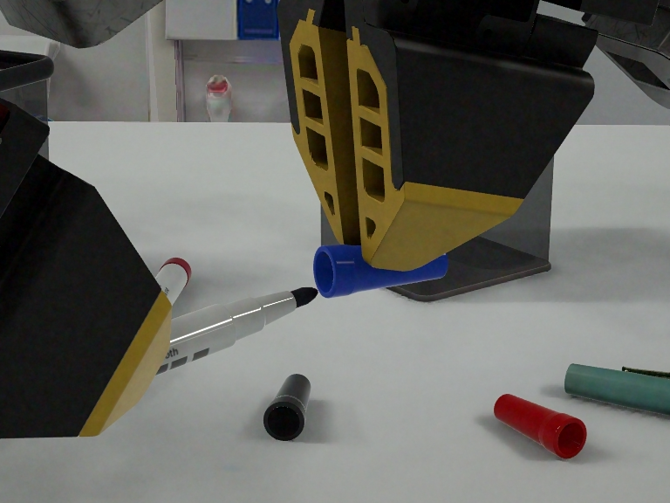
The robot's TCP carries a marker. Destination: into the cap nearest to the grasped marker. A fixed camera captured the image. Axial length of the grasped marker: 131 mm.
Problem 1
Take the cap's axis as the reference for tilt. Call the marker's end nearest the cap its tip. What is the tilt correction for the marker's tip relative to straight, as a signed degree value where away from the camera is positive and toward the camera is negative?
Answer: -8°

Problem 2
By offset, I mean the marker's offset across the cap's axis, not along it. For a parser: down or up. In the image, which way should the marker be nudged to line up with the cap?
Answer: up

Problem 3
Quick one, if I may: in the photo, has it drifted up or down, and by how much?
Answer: Down, 4.7 mm

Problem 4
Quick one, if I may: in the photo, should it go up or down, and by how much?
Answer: Up, 4.7 mm

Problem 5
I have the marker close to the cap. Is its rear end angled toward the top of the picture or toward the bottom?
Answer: Bottom
